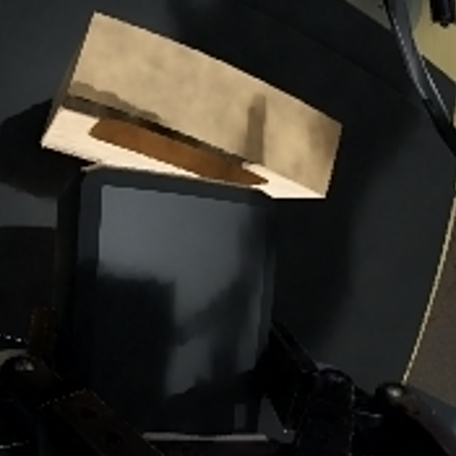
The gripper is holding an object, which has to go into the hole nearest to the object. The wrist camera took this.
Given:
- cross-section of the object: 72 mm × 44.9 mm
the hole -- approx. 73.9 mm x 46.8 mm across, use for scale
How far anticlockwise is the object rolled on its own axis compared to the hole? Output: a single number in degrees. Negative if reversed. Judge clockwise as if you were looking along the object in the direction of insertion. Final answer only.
0
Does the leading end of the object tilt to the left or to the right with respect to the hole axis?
Left
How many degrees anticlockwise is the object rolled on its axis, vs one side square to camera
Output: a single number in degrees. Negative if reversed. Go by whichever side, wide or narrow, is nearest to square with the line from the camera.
-20
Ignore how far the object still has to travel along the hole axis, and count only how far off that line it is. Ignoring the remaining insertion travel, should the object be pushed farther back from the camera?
Yes.
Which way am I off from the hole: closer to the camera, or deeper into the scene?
Closer to the camera.
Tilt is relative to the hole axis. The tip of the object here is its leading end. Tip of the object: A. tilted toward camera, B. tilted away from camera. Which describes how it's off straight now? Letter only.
B
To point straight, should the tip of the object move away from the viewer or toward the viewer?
toward
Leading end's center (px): x=166, y=181
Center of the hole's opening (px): x=176, y=155
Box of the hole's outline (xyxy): [83, 114, 277, 187]
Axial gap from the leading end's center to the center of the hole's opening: 17 mm
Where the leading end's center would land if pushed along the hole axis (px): x=179, y=136
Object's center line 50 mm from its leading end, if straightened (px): x=126, y=315
